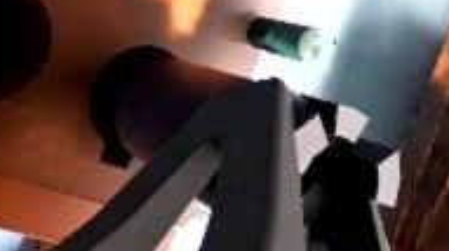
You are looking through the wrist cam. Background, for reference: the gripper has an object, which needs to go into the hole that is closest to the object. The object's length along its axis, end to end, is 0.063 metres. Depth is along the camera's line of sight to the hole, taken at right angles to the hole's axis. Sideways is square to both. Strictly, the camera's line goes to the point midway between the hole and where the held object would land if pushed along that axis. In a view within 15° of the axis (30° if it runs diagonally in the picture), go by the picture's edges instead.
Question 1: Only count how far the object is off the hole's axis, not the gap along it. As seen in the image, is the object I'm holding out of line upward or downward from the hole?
upward

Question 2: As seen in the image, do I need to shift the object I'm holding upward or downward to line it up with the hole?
downward

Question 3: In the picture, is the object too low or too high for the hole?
It's too high in the picture.

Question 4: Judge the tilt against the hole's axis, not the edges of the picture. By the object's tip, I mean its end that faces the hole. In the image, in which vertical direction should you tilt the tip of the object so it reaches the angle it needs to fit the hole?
Up

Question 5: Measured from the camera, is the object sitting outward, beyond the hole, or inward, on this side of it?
Outward

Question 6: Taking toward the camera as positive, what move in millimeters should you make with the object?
3.2 mm

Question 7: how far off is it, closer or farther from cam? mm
farther, 3.2 mm
